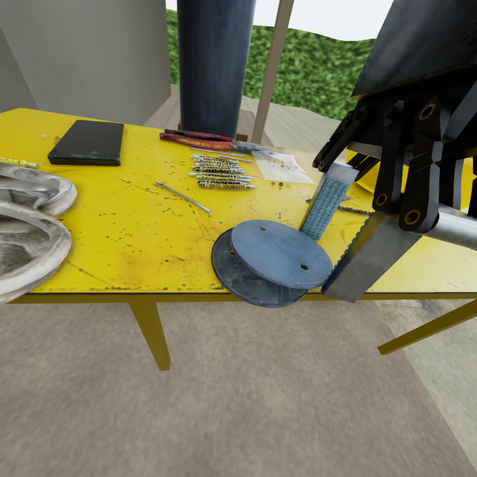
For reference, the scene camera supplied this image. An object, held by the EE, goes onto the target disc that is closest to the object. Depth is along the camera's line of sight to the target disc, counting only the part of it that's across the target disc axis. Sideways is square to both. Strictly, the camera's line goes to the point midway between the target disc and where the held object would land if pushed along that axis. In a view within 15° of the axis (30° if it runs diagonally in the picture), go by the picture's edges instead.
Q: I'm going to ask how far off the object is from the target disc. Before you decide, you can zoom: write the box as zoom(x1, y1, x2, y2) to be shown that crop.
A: zoom(160, 190, 360, 390)
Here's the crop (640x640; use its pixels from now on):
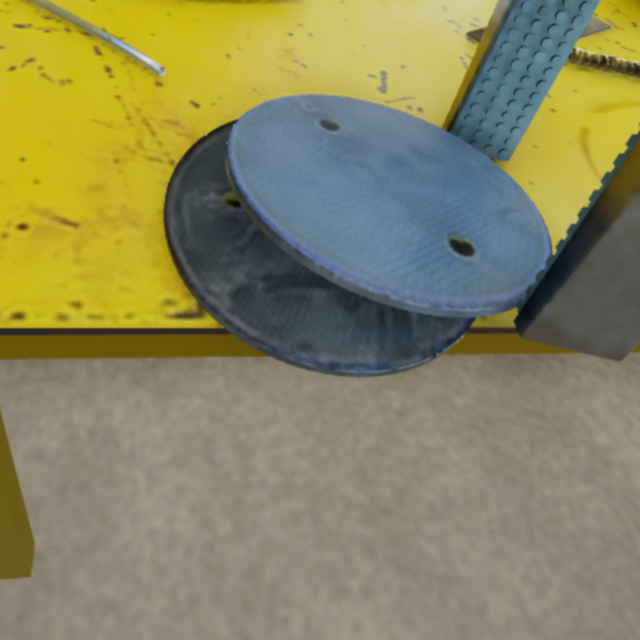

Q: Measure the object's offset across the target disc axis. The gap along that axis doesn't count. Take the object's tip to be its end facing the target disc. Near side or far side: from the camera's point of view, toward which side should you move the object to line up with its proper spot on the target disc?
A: Near side

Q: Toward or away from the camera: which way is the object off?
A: Away from the camera

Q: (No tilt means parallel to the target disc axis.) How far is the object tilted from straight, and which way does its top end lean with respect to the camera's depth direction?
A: 10 degrees, top end away from the camera
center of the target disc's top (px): (328, 216)
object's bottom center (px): (385, 186)
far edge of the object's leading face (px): (409, 120)
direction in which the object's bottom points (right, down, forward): [-0.23, 0.81, 0.54]
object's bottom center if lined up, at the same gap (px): (337, 192)
